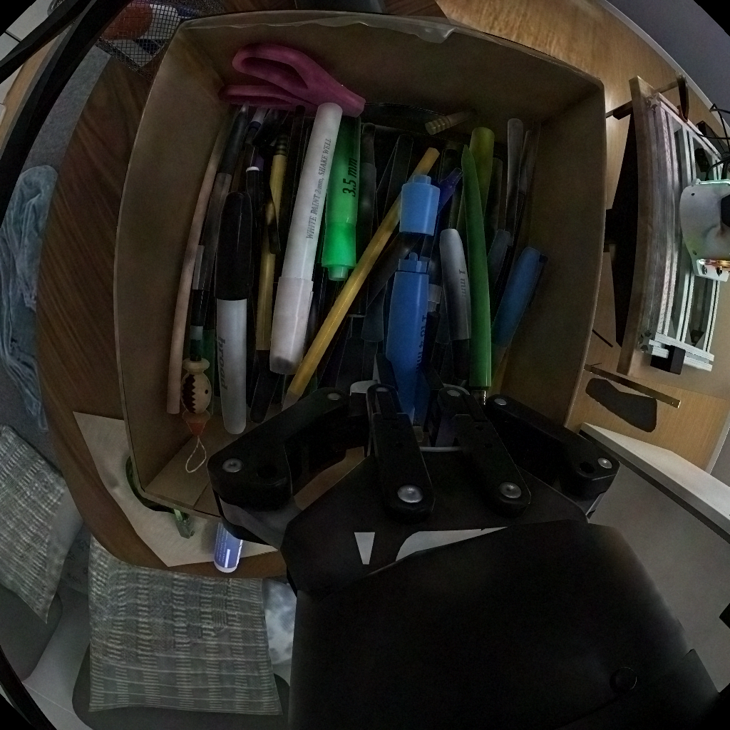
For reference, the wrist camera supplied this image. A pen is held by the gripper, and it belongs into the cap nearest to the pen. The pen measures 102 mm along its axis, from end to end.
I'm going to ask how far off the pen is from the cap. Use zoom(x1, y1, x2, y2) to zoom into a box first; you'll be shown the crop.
zoom(330, 180, 510, 360)
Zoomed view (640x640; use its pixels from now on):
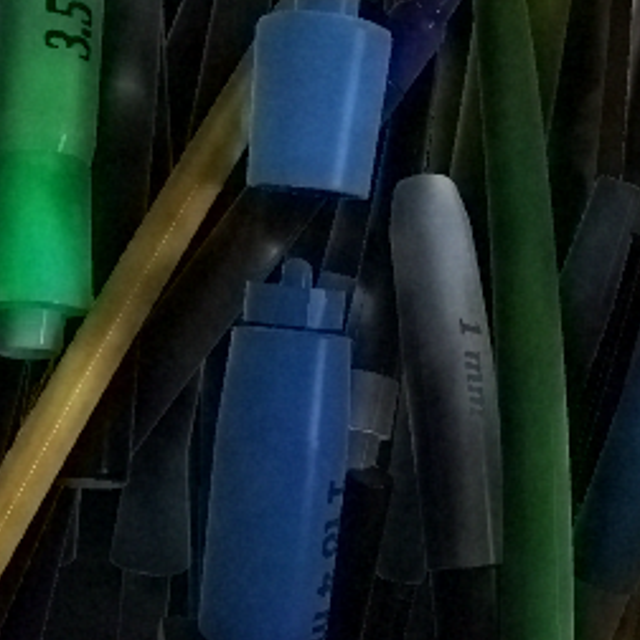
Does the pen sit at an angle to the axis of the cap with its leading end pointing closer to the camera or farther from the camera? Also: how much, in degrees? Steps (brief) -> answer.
Leading end at (298, 258)
50 mm back along its center line: (263, 626)
If it were straight, that would be at (255, 624)
The difference has a component of 1.5 px closer to the camera
At about 2.13 px/mm, that's 1.5 / 2.13 = 0.7 mm
Its rear end leans asin(0.7 / 50) = 1° that way, so its leading end points farther from the camera
Answer: farther, 1°
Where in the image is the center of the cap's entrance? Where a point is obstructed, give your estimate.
(307, 191)
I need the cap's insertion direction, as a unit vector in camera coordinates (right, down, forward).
[0.09, -0.94, -0.33]
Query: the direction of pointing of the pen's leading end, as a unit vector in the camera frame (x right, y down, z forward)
[0.07, -0.95, -0.32]
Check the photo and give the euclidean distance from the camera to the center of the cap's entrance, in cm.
16.0 cm
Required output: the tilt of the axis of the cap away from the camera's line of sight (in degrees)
86°
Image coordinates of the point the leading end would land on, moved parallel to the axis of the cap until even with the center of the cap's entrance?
(305, 190)
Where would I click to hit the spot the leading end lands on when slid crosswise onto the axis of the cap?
(300, 258)
